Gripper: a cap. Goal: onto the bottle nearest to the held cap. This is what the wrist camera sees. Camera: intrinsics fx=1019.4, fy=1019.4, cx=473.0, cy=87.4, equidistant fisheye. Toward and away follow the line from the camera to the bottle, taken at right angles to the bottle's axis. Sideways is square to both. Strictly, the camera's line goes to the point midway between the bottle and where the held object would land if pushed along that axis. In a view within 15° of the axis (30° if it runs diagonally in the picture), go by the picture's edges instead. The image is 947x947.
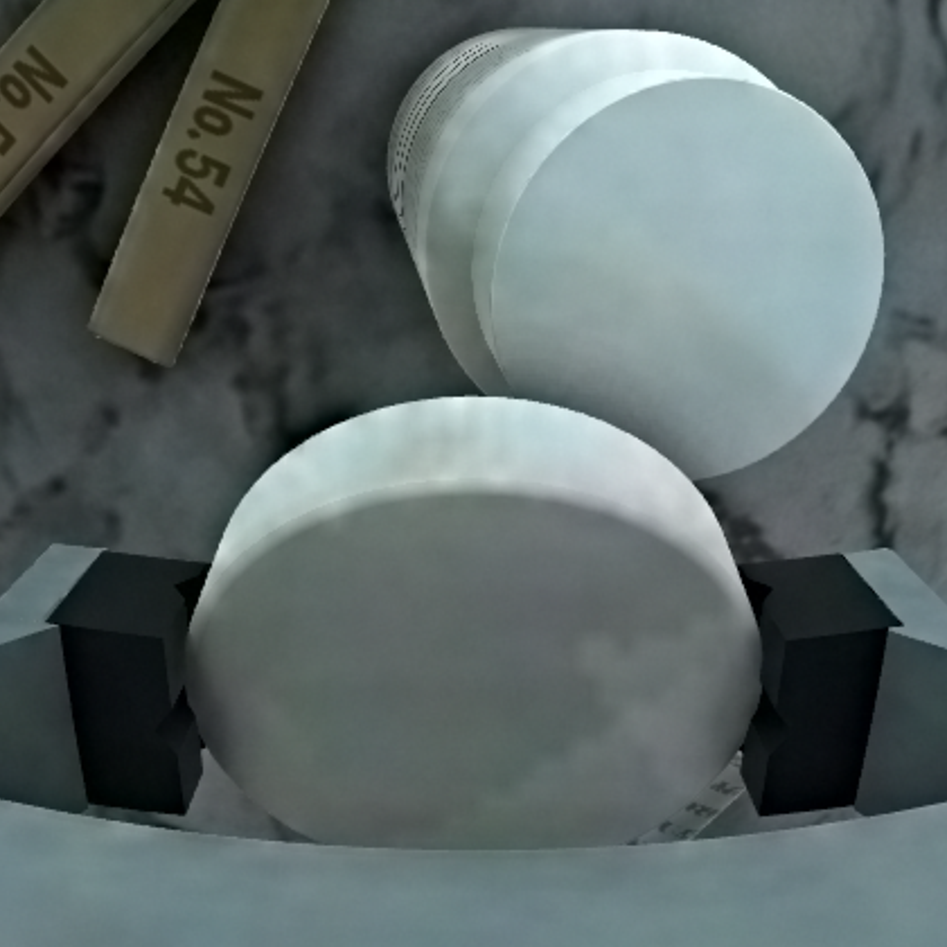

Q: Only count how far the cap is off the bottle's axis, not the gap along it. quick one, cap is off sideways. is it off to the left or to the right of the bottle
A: to the left

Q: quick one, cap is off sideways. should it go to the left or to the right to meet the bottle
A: to the right

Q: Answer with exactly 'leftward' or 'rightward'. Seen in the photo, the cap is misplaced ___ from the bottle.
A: leftward

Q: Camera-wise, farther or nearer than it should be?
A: Farther

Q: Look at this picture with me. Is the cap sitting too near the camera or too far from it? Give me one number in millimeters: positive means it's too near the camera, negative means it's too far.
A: -11.5 mm

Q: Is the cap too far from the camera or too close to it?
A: Too far from the camera, by 11.5 mm.

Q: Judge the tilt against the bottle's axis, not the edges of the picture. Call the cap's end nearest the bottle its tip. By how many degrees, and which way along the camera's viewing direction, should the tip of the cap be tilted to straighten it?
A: 2° away from the camera

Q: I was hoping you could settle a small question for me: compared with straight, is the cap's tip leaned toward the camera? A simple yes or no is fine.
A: Yes

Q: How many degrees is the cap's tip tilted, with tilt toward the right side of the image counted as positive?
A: 10°

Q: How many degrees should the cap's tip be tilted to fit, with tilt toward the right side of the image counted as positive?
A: -10°

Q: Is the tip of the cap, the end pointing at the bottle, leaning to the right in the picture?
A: Yes
